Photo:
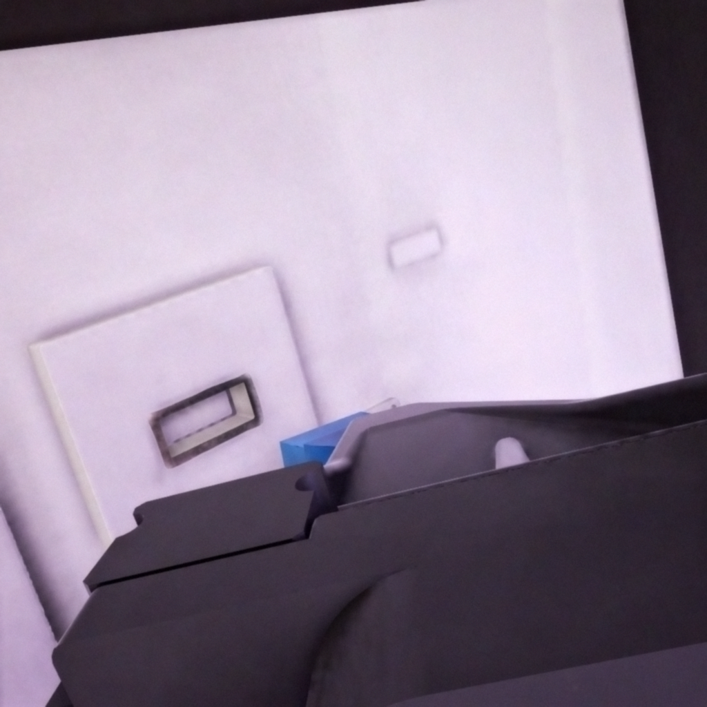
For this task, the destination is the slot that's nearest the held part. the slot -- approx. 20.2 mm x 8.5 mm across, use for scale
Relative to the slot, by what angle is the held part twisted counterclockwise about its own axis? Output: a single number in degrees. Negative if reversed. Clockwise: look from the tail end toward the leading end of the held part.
-6.7
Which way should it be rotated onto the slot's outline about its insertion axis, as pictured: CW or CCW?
CCW
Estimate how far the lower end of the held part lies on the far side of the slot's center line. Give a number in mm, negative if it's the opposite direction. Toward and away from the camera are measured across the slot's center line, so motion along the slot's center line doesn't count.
9.5
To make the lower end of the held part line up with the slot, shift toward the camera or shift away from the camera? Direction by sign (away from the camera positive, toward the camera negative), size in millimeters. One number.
-9.5
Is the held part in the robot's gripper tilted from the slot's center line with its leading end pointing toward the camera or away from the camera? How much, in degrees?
0.5 degrees toward
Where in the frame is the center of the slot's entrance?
x=209, y=419
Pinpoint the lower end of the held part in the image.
x=324, y=443
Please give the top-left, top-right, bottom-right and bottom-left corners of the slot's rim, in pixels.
x=157, y=419, x=245, y=380, x=257, y=418, x=171, y=459
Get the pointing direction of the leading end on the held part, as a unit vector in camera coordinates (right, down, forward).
[-0.61, -0.05, 0.79]
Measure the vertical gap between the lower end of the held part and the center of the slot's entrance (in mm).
26.9
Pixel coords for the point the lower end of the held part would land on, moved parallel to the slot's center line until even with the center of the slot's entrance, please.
x=250, y=426
